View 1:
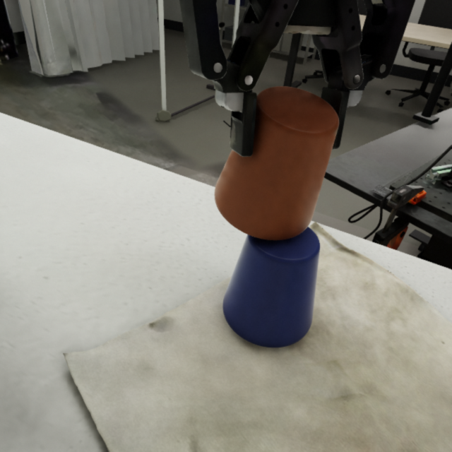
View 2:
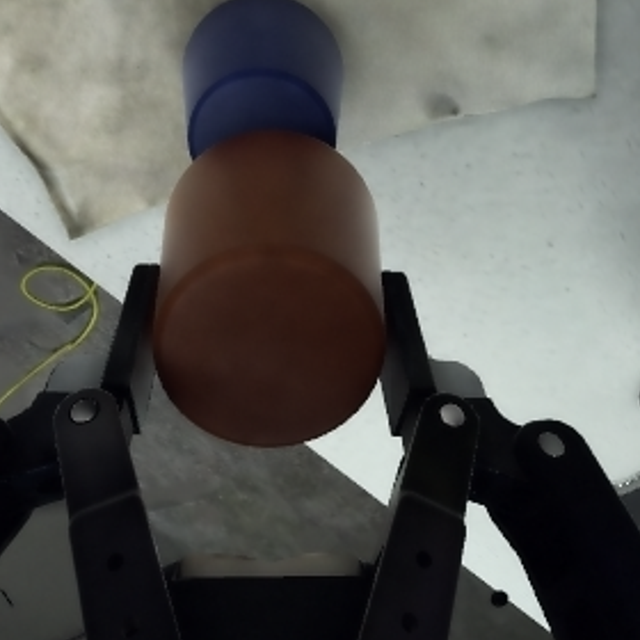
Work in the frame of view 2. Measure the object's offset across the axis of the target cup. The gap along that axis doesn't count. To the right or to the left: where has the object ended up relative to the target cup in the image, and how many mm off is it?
To the right, 3.5 mm

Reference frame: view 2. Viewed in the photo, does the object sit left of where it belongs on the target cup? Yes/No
No

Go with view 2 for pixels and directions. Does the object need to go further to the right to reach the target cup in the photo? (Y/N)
N

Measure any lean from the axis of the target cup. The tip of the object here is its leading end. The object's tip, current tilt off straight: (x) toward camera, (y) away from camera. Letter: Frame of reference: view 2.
y

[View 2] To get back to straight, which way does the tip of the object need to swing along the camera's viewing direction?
Toward the camera

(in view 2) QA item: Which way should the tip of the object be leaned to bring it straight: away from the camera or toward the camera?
The tip should be leaned 12° toward the camera.

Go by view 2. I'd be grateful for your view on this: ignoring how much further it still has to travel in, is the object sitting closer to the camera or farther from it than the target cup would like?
farther
